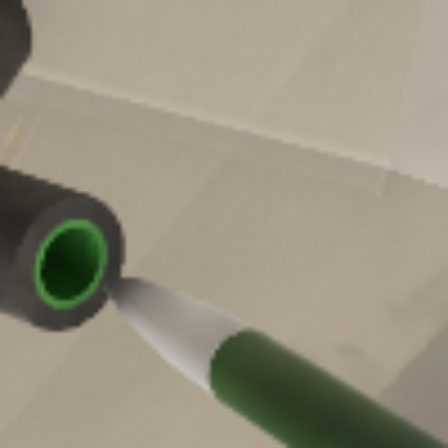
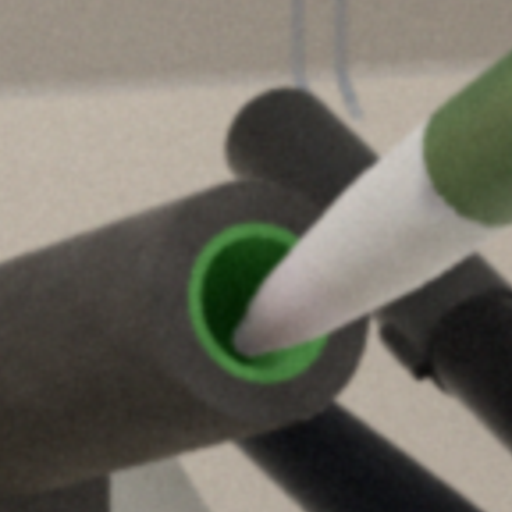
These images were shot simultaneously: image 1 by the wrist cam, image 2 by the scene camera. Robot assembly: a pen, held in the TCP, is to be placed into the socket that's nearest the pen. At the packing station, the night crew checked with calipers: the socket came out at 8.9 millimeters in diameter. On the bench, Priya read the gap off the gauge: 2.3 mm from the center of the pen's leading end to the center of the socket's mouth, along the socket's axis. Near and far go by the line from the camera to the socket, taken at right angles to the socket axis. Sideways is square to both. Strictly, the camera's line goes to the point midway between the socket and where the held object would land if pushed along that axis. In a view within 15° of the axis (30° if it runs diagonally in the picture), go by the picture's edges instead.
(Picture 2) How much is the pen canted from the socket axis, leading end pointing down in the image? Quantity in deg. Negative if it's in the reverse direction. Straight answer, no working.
12

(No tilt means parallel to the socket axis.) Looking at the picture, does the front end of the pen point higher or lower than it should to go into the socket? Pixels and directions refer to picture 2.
lower

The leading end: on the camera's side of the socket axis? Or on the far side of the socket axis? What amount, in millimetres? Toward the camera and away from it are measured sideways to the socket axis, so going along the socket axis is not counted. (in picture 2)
camera's side, 3.8 mm

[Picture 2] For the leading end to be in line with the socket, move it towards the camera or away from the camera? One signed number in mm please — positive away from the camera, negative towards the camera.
3.8

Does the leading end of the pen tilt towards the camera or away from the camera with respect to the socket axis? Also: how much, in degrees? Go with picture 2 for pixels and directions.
towards, 5°

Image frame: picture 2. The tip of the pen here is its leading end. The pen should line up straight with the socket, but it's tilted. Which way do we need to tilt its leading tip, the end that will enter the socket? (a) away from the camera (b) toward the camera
a
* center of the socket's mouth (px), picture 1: [71, 263]
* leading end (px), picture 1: [108, 281]
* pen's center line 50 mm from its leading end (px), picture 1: [334, 426]
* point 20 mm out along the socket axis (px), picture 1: [183, 305]
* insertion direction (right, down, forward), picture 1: [-0.74, -0.15, 0.65]
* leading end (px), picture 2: [239, 347]
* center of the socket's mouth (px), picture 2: [260, 302]
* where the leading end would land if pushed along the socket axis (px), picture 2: [223, 351]
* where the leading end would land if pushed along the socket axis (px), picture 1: [95, 276]

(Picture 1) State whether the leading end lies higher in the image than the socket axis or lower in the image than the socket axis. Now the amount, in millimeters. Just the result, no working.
lower, 0.4 mm

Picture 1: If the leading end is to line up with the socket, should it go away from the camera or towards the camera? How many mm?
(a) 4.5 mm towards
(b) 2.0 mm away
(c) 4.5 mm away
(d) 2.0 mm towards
a

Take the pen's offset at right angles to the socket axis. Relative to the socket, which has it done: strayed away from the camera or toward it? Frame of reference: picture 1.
away

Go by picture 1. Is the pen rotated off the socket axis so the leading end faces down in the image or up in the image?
up
